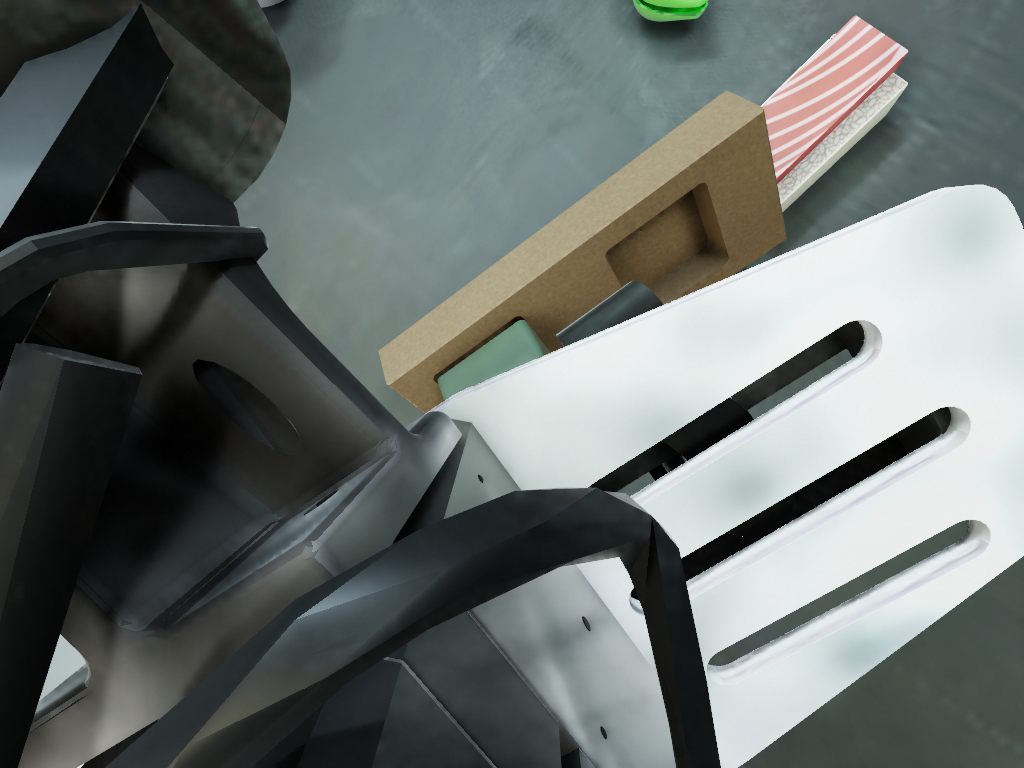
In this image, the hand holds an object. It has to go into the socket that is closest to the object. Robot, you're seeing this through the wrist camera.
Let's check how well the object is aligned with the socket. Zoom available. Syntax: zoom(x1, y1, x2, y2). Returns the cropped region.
zoom(350, 210, 630, 490)
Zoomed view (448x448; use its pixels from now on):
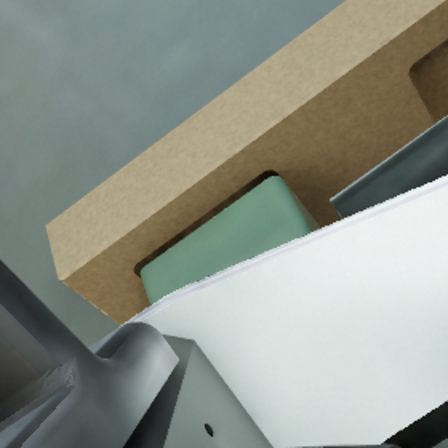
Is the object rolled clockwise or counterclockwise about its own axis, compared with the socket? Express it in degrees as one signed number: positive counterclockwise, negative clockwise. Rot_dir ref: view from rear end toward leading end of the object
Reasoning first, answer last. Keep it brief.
Across its leading end, its midline runs from x=183, y=313 to x=316, y=220
Matched to the socket, that would run from x=183, y=313 to x=316, y=220
So it's rolled about 0°
Final answer: 0
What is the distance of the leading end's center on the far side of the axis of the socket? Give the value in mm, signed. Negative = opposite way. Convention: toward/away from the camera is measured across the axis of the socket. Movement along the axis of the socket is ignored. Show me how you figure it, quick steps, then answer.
Leading end at x=248, y=267, socket at x=244, y=264
Gap along the axis ≈ 3.2 mm
Pushed straight in, it lands at x=244, y=258
Its miss has a component of 5.2 px closer to the camera
Scale that way ≈ 3.05 px/mm
Offset = 5.2 / 3.05 = 1.7 mm
Final answer: -1.7
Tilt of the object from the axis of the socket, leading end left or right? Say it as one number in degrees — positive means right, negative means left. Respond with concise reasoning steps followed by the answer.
Leading end at x=248, y=267
10 mm back along its center line: x=262, y=297
If it were straight, that would be at x=263, y=297
The difference has a component of 0.1 px left
At about 4.58 px/mm, that's 0.1 / 4.58 = 0.0 mm
Its rear end leans asin(0.0 / 10) = 0° that way
Final answer: 0
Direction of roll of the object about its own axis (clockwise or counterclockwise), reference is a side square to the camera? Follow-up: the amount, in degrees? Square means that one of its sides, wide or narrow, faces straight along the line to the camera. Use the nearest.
13° counterclockwise
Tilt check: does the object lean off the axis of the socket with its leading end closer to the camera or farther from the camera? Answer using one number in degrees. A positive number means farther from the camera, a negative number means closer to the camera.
1
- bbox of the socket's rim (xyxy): [129, 165, 348, 346]
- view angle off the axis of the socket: 46°
